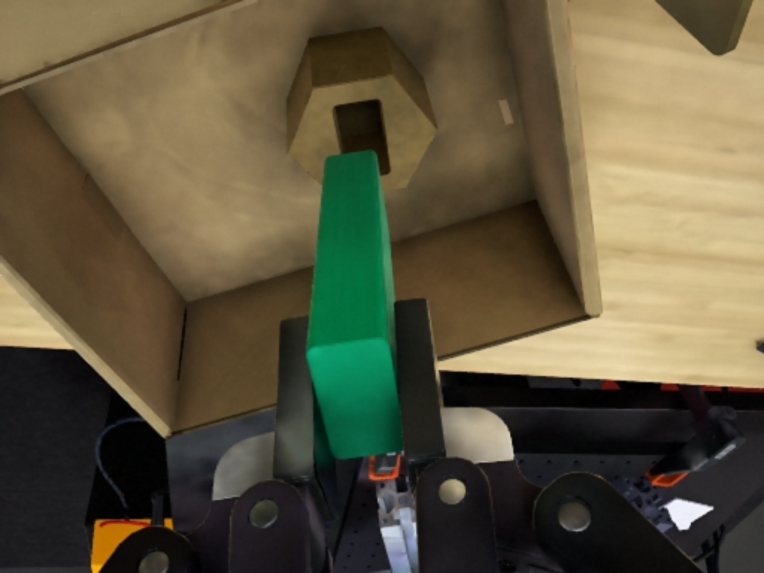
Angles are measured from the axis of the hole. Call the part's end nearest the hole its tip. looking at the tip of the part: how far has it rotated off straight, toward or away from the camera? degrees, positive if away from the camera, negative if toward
+13.0°

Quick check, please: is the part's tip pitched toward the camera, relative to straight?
No

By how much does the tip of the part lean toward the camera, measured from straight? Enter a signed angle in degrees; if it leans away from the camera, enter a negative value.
-13.0°

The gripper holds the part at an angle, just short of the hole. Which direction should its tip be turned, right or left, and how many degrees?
Left, 2.7 degrees

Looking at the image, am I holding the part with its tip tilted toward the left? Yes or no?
No

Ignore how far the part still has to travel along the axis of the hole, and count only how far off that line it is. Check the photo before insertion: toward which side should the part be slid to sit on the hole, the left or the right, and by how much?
The right, 3.9 mm

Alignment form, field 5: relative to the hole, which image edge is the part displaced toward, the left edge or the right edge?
Left edge

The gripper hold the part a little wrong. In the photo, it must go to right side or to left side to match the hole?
Right side
